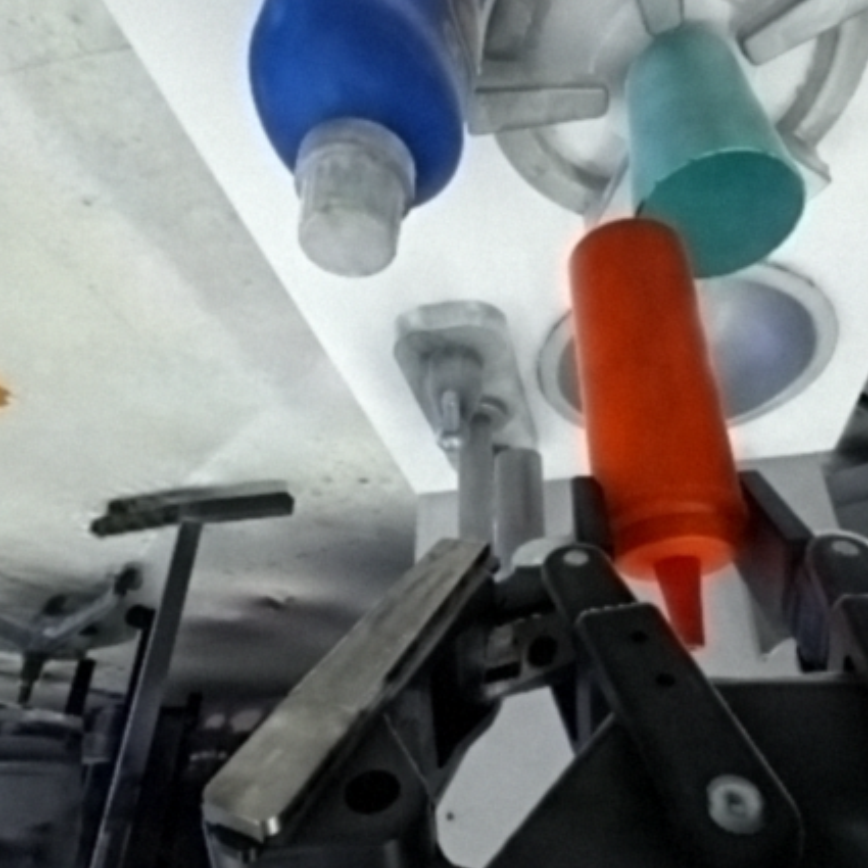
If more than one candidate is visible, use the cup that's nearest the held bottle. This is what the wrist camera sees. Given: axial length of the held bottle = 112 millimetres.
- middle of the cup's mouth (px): (717, 220)
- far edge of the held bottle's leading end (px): (637, 300)
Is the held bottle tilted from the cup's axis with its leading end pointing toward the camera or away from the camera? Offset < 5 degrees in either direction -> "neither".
neither
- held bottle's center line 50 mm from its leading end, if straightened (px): (649, 404)
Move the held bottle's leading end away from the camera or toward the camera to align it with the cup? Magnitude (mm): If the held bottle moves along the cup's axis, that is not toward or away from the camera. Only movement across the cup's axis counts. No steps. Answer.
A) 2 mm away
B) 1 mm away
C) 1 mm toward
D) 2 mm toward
D
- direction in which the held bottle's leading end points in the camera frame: [-0.05, -0.84, 0.54]
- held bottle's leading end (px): (626, 262)
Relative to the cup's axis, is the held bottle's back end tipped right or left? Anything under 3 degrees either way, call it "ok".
ok
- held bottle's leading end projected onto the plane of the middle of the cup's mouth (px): (624, 249)
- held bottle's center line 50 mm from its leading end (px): (649, 402)
